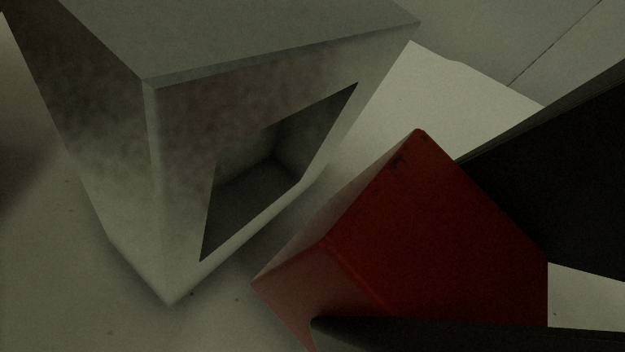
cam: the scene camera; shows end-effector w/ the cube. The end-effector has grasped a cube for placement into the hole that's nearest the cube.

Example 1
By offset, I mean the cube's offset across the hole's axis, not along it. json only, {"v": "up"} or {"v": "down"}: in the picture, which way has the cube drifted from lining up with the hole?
{"v": "up"}
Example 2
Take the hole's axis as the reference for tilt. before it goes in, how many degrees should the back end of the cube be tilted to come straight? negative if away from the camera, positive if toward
+6°
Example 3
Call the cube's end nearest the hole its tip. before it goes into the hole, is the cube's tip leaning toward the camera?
yes
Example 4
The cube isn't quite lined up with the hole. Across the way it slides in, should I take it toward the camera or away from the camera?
toward
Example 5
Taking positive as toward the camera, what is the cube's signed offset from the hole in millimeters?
-2.9 mm
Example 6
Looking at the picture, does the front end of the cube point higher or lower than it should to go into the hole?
higher
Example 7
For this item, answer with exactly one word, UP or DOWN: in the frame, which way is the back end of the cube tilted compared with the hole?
DOWN
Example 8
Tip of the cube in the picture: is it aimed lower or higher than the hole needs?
higher
